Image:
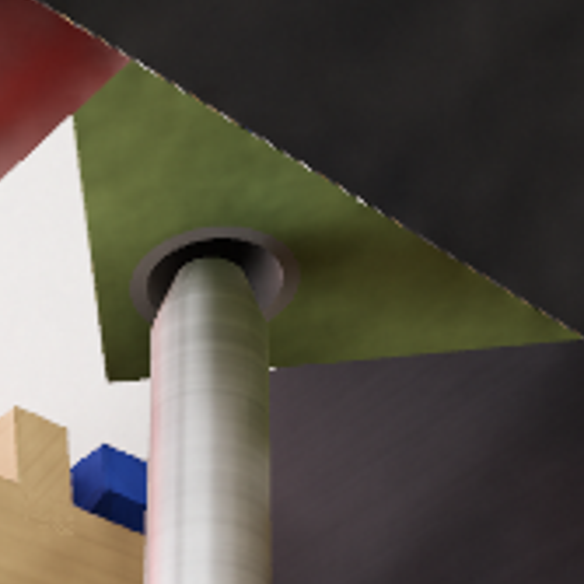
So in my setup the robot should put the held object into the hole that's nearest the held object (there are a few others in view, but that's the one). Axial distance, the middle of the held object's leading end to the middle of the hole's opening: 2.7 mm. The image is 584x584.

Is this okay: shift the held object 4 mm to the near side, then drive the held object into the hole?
No. That move goes the wrong way. Swing the held object's tail end 5° right and 4° to the far side, pivoting on its leading end. Move the held object 4 mm to the far side. Then guide it straight in.
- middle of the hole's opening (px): [214, 284]
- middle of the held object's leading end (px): [210, 279]
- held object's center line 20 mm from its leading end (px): [208, 514]
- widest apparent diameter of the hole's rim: 137 px
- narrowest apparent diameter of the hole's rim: 89 px
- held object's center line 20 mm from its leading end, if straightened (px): [234, 524]
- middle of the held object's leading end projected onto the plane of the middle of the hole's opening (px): [207, 249]
